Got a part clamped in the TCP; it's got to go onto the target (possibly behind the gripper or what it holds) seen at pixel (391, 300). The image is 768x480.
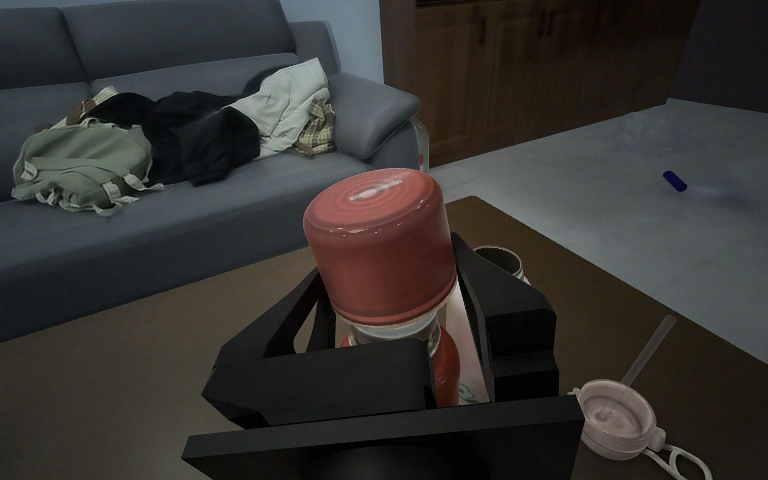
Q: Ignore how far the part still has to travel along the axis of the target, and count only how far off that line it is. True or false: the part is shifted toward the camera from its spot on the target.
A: True
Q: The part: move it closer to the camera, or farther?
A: Farther
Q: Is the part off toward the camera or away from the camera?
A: toward the camera
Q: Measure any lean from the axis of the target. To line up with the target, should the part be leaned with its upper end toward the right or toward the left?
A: Its upper end should be leaned toward the right.
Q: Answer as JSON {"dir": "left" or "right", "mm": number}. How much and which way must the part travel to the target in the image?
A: {"dir": "left", "mm": 1}
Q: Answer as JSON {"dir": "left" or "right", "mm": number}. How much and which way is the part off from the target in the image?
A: {"dir": "right", "mm": 1}
